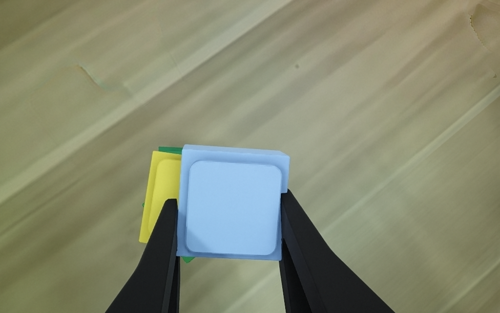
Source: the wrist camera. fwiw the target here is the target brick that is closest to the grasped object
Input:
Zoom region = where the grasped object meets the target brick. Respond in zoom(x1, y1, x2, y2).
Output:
zoom(70, 33, 350, 313)
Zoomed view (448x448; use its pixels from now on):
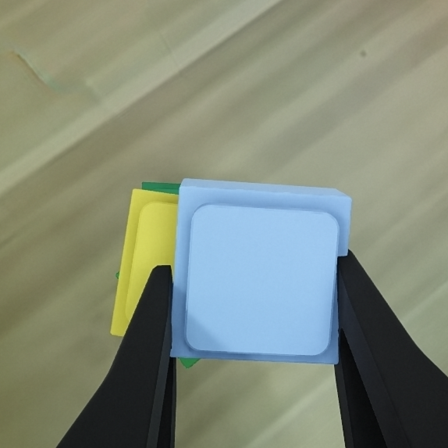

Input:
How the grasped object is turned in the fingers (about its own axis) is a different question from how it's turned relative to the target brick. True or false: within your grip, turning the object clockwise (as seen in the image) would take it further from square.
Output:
True

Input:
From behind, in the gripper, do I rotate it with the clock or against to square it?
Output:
against

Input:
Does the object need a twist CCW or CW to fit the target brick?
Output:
It needs a 4.5° twist CW.

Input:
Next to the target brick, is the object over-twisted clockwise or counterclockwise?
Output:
counterclockwise

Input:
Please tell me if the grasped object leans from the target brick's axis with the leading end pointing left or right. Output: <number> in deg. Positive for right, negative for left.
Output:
2.4

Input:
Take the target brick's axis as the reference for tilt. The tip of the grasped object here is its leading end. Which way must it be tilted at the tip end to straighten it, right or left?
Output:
left

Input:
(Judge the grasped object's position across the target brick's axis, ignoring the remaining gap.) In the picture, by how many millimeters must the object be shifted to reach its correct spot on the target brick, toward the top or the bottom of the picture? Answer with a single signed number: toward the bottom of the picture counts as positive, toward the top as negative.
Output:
+2 mm

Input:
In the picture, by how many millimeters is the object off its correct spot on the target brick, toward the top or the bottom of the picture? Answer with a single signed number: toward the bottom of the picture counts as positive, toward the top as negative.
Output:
-2 mm

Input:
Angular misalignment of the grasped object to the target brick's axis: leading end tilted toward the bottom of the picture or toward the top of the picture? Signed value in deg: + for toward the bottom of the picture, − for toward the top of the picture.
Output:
-12.6

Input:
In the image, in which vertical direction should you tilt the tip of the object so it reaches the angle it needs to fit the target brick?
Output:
Down
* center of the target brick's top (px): (195, 269)
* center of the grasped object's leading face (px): (254, 259)
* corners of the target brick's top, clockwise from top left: (141, 198), (265, 216), (249, 340), (122, 324)
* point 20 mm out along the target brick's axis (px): (198, 265)
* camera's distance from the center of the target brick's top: 17.3 cm
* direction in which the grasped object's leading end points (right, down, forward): [-0.10, -0.10, 0.99]

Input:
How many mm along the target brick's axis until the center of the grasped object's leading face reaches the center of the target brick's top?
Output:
Can't tell exactly when looking along the axis: roughly 0 to 15 mm. A look from the side would help.
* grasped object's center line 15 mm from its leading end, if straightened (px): (262, 255)
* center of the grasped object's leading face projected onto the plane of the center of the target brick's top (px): (252, 260)
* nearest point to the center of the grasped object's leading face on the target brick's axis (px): (196, 268)
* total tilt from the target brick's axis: 12.8°
